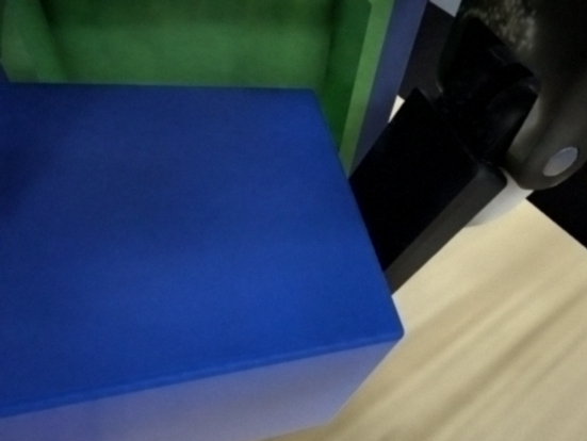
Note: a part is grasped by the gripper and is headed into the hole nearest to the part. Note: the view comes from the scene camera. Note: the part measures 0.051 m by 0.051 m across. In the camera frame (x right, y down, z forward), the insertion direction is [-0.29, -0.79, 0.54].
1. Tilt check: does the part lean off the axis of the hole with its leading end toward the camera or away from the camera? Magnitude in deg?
Toward, 4 degrees

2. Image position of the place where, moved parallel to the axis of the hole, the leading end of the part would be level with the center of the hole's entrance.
(182, 174)

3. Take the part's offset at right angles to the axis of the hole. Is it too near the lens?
No

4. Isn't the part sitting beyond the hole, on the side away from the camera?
Yes

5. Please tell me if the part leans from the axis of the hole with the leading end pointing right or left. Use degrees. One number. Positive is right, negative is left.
+1

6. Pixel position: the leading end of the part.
(184, 185)

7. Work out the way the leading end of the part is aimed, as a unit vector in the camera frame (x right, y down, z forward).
[-0.27, -0.83, 0.49]

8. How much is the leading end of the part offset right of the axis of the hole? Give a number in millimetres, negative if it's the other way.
-9

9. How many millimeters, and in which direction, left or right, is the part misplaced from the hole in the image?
9 mm, left

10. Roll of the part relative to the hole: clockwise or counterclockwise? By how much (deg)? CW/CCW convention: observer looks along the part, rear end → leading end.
Clockwise, 1 degree

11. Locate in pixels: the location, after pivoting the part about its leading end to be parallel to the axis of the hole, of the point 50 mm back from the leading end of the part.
(212, 413)

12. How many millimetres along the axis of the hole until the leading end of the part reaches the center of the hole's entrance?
4 mm
